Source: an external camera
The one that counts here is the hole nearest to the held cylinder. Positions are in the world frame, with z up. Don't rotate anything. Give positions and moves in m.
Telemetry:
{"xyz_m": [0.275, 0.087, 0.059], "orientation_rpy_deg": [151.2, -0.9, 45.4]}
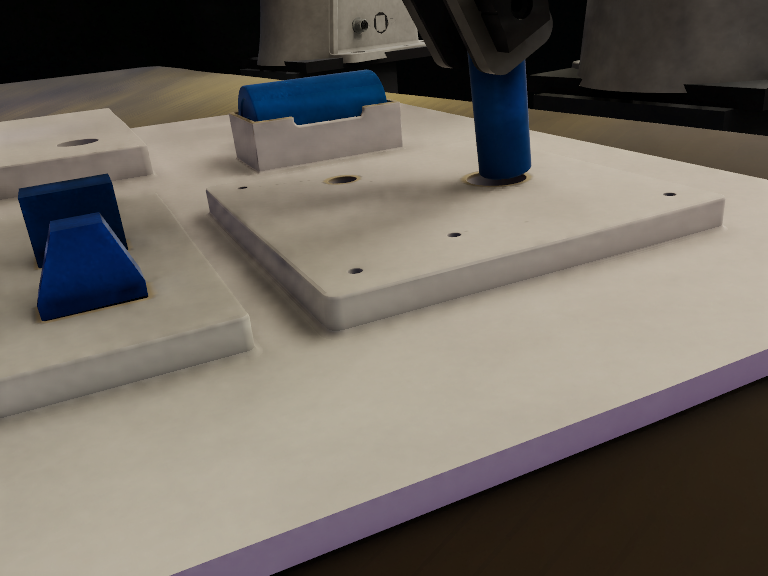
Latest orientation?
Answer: [151.2, -0.9, 45.4]
